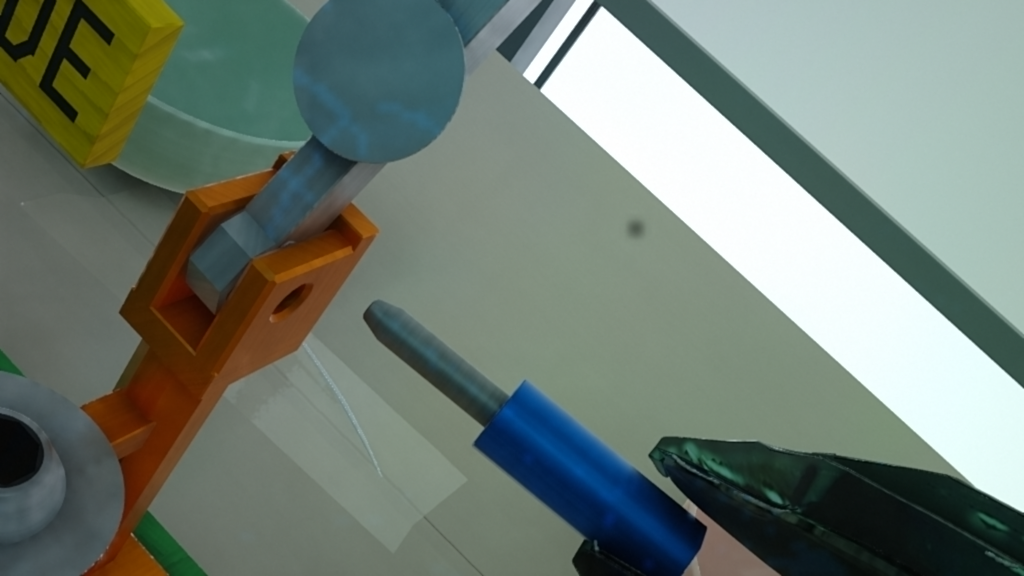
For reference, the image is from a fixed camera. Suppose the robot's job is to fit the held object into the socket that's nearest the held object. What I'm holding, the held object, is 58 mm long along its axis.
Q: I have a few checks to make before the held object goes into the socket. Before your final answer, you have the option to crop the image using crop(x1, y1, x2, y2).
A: crop(210, 170, 560, 520)
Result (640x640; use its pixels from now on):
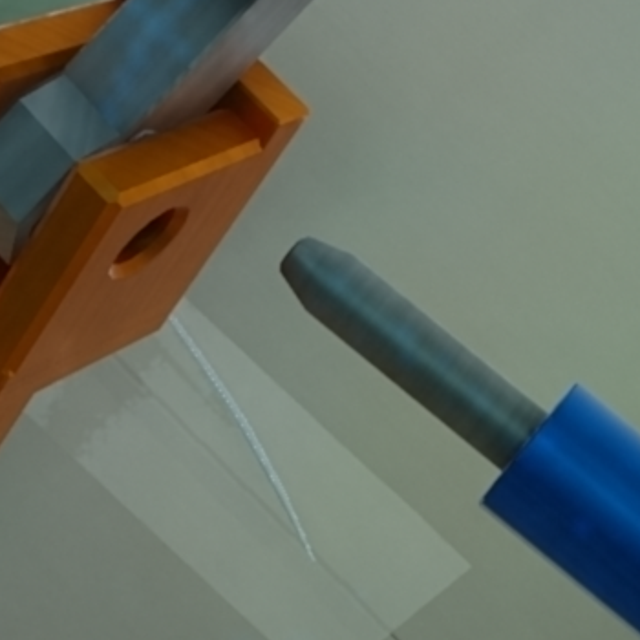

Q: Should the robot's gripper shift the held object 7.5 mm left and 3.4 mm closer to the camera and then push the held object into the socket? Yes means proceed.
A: No. Tilt the held object's back end 7 degrees left and 4 degrees closer to the camera, pivoting on its leading end. Then make that move, and slide it straight in.

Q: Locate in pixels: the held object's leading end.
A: [291, 251]

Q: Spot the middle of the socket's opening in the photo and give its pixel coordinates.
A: [149, 240]

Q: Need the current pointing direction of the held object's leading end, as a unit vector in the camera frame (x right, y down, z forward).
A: [-0.78, -0.63, 0.06]

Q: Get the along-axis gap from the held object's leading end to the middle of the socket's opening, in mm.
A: 7.7 mm

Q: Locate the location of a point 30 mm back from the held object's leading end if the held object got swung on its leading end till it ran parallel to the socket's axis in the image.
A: [551, 519]

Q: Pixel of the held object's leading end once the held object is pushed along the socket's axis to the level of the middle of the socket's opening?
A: [226, 184]

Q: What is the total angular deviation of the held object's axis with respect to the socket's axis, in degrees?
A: 8 degrees
